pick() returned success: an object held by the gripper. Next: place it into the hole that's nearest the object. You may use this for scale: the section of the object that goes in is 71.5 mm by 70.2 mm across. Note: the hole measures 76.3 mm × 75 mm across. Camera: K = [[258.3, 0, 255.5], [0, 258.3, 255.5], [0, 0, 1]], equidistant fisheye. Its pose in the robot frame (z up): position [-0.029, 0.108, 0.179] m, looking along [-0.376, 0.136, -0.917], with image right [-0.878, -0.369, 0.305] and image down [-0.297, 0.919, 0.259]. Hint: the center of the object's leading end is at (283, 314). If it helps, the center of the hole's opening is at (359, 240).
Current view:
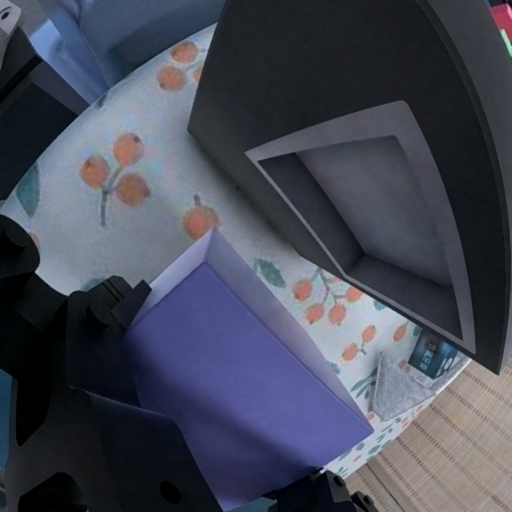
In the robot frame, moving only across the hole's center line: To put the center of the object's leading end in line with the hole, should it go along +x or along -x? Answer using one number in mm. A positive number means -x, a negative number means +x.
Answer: 0
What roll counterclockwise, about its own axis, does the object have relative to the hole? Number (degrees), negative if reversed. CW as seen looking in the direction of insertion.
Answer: 10
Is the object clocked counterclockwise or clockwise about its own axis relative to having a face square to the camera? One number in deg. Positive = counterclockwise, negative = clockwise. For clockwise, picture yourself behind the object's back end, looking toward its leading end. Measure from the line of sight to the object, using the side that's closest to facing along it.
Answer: -27
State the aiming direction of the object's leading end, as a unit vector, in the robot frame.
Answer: [-0.47, -0.88, 0.08]
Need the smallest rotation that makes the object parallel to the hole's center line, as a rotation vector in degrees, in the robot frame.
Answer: [4, -2, 3]
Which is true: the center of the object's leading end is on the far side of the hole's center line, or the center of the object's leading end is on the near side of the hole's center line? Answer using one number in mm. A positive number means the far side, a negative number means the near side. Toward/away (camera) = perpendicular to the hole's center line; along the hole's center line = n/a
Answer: 1
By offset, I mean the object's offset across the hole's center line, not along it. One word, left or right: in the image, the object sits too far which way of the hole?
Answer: left
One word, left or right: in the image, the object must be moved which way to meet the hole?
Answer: right
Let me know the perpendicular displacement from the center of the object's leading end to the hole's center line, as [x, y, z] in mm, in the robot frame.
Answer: [-0.3, 0.2, 2.0]
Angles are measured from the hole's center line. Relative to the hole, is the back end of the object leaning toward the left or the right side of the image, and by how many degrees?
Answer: Toward the left side, 5 degrees
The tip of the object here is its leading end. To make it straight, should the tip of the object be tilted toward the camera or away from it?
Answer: The tip should be tilted 2° away from the camera.
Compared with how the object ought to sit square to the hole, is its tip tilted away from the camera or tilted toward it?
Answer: Toward it
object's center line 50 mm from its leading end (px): (180, 392)
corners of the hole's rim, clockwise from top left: (256, 161), (394, 132), (463, 341), (346, 274)
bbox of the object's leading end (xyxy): [203, 225, 376, 431]
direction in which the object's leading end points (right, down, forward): [0.76, -0.65, -0.02]
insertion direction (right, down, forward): [0.71, -0.71, 0.04]
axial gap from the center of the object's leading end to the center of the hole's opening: 37 mm
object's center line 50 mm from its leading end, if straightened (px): (186, 403)
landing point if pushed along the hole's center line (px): (355, 238)
